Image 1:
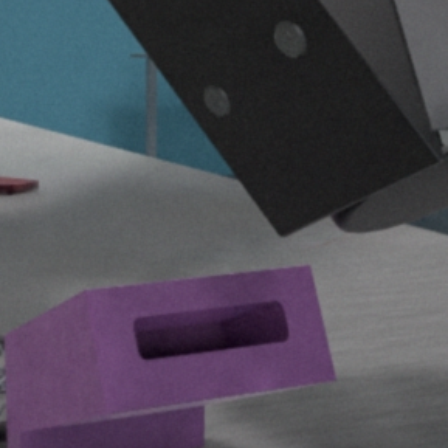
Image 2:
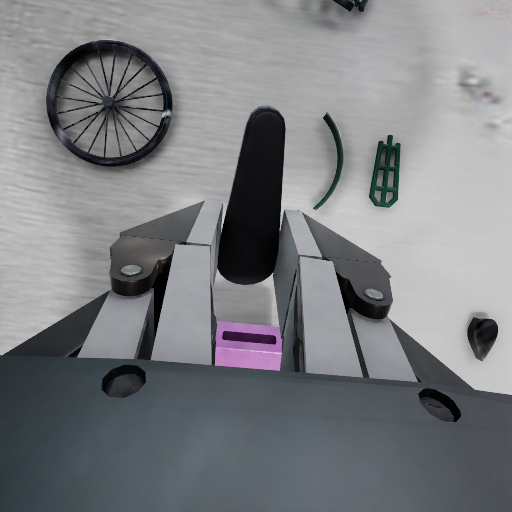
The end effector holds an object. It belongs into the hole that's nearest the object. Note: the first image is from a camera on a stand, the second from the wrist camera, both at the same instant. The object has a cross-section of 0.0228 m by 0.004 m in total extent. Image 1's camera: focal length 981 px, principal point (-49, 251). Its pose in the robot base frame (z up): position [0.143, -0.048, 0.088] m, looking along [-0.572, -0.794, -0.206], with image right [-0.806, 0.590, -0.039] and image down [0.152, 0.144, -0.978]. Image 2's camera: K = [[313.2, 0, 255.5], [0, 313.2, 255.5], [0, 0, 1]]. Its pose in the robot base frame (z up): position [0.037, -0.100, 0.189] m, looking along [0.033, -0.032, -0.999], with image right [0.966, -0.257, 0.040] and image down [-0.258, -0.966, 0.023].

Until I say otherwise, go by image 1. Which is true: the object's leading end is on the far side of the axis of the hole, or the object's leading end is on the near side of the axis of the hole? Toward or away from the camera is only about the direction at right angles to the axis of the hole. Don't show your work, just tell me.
Far side
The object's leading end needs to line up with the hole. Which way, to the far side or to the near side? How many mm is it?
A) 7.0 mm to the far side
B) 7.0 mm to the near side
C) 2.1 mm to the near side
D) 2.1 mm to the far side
B
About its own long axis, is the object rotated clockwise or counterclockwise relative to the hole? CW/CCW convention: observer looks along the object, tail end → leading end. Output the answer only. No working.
Counterclockwise
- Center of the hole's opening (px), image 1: (212, 329)
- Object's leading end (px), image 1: (372, 218)
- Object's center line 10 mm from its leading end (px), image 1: (422, 177)
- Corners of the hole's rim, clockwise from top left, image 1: (131, 318), (281, 300), (291, 340), (139, 361)
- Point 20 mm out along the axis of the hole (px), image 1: (285, 305)
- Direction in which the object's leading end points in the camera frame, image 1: [-0.18, 0.43, 0.88]
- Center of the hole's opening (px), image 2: (249, 337)
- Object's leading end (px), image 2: (243, 282)
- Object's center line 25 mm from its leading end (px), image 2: (250, 230)
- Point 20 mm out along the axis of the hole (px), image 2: (254, 301)
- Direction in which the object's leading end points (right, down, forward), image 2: [-0.12, 0.78, 0.61]
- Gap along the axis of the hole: 33.5 mm
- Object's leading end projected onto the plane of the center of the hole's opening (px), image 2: (236, 347)
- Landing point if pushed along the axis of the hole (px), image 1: (234, 277)
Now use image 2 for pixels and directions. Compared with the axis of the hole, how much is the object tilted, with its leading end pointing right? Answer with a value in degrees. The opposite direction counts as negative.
-1
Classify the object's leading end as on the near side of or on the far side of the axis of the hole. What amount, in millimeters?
Near side, 7.8 mm
